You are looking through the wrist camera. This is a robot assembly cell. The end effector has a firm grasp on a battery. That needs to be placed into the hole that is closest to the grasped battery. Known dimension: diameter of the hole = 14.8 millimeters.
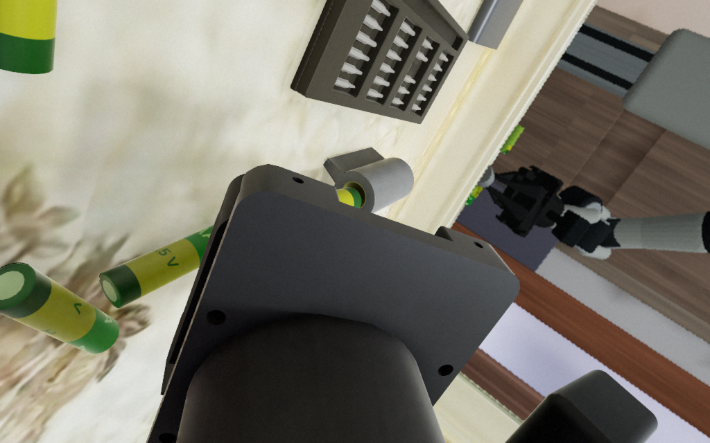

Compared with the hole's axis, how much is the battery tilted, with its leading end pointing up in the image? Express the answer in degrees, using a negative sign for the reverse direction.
-5
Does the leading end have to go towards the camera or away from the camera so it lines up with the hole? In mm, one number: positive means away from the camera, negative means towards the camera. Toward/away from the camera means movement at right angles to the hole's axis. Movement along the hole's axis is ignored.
1.8
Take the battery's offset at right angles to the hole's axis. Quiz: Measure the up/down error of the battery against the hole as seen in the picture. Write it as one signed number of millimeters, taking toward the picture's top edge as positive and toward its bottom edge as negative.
-1.5 mm
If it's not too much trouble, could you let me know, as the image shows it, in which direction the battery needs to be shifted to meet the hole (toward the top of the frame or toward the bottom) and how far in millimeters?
Toward the top of the frame, 1.5 mm
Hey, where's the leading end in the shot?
(350, 200)
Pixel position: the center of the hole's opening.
(353, 195)
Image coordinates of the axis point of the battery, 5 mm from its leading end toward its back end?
(345, 201)
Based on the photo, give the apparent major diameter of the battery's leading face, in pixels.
26 px
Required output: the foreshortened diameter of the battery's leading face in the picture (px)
22 px
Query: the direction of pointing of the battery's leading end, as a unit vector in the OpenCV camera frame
[0.54, -0.19, 0.82]
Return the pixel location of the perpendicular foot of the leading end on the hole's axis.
(347, 198)
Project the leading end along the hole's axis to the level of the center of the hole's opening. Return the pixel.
(357, 197)
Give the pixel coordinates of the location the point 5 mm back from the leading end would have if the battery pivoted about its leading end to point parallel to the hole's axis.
(345, 202)
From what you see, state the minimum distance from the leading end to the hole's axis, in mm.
2.4 mm
